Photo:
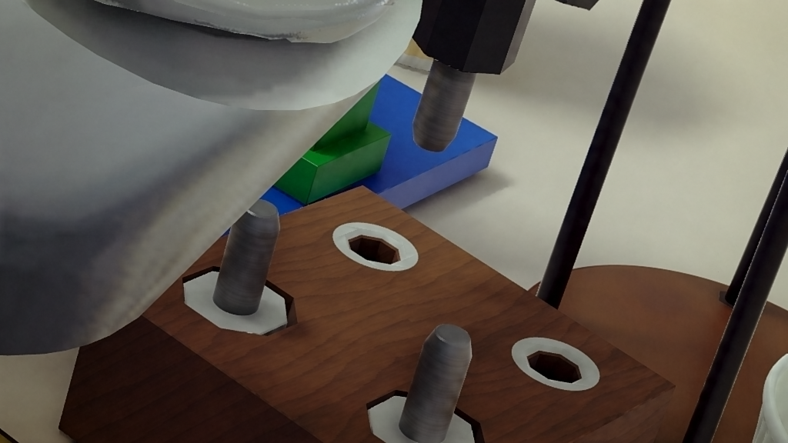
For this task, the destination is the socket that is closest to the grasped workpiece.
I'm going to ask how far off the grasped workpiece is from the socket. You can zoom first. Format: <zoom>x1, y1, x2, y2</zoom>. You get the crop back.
<zoom>180, 0, 570, 390</zoom>
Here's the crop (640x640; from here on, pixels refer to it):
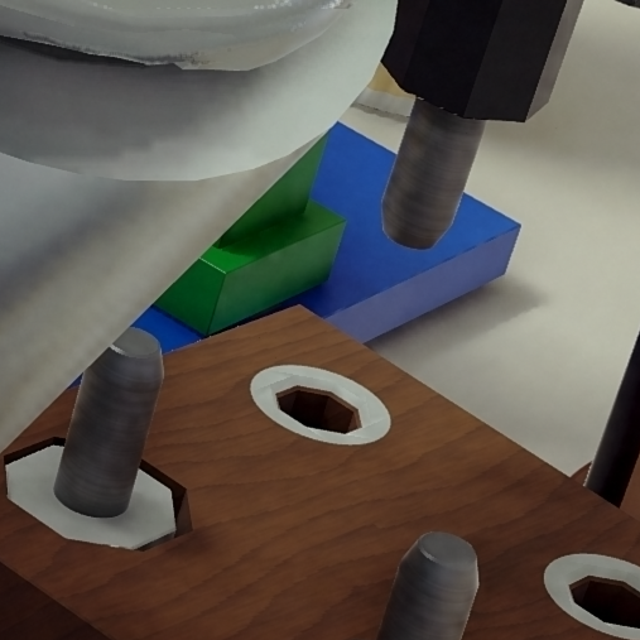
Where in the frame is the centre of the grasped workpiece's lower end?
(408, 237)
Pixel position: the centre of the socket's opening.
(320, 404)
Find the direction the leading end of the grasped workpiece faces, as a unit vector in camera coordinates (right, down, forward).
[-0.28, 0.84, 0.46]
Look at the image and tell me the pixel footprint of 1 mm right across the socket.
7.3
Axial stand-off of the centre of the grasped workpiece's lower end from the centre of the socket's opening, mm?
30.2 mm
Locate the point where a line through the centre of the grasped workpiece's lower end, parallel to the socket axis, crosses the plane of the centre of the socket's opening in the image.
(346, 425)
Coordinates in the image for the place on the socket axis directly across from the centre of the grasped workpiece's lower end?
(381, 216)
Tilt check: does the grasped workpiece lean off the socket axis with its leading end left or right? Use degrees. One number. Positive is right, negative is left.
-1
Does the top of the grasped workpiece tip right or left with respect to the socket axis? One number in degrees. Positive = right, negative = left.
1
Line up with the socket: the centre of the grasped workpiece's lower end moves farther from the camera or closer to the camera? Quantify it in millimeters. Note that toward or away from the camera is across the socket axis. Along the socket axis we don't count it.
Farther, 3.4 mm
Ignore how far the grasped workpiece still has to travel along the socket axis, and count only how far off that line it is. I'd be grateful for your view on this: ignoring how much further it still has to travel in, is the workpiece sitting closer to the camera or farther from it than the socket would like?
closer
